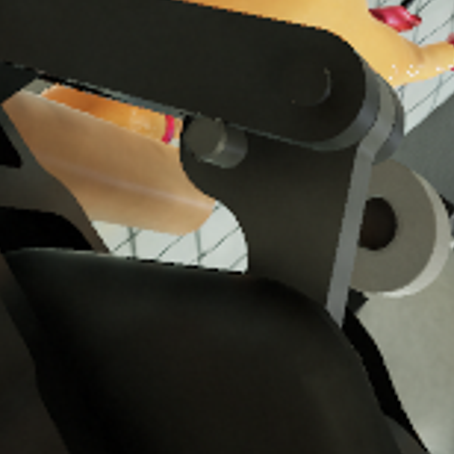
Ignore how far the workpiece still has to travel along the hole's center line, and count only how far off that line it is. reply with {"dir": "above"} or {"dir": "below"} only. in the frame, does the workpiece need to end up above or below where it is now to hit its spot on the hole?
{"dir": "above"}
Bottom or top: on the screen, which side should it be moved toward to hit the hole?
top
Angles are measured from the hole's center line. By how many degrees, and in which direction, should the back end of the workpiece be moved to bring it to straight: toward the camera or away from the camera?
3°, away from the camera
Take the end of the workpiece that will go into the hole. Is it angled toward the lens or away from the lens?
Away from the lens
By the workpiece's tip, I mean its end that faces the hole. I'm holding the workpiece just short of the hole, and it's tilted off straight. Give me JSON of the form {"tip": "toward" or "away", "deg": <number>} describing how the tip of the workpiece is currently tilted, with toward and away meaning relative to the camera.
{"tip": "away", "deg": 3}
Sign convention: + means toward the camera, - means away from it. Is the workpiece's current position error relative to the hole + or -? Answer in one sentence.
The error is +.
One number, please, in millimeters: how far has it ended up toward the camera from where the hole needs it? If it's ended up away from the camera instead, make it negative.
+6.7 mm
